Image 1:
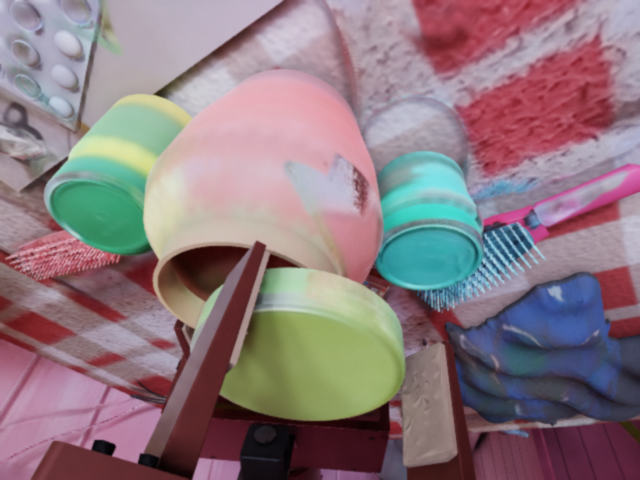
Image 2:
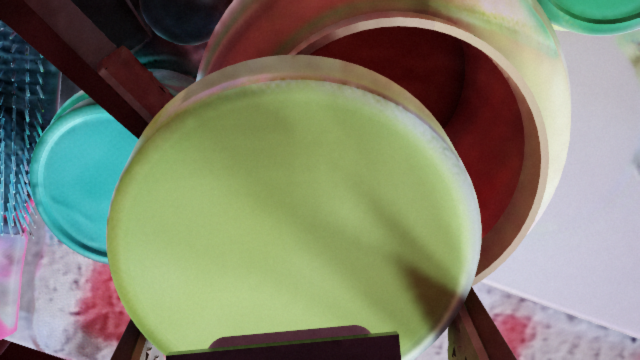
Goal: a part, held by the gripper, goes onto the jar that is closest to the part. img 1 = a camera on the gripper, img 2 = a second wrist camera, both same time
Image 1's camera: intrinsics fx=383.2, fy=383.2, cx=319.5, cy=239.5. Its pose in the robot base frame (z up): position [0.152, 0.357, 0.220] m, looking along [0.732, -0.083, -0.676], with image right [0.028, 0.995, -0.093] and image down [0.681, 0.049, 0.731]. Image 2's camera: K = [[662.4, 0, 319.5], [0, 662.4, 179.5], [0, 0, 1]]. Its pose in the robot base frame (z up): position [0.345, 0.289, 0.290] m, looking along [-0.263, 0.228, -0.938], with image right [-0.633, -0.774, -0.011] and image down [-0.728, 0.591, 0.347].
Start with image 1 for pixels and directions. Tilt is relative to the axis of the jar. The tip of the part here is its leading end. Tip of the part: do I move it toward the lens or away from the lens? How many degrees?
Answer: Toward the lens, 6.5°
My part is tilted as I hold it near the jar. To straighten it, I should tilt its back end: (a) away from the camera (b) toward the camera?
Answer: a
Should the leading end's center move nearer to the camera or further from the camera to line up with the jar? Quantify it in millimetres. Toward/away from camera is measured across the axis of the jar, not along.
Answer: nearer, 3 mm
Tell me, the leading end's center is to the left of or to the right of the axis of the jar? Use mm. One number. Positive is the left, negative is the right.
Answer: -26
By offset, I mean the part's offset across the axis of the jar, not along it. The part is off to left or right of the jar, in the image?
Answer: Right
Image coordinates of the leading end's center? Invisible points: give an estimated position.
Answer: (301, 338)
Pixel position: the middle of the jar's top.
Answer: (245, 303)
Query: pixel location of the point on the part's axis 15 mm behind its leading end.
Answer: (296, 370)
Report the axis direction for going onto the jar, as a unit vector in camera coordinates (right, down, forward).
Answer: [0.09, -0.73, 0.68]
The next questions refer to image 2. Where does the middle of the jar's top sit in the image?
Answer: (393, 174)
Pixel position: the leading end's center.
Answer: (295, 223)
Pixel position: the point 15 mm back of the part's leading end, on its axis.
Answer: (296, 256)
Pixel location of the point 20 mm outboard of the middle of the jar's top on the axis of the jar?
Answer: (401, 205)
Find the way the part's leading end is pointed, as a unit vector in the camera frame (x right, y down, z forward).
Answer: [-0.05, -0.44, 0.90]
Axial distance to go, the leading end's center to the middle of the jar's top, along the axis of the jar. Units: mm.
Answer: 10 mm
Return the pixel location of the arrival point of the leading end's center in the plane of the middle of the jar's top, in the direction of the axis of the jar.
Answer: (297, 207)
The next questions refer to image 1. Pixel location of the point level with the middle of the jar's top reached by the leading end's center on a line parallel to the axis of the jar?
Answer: (303, 318)
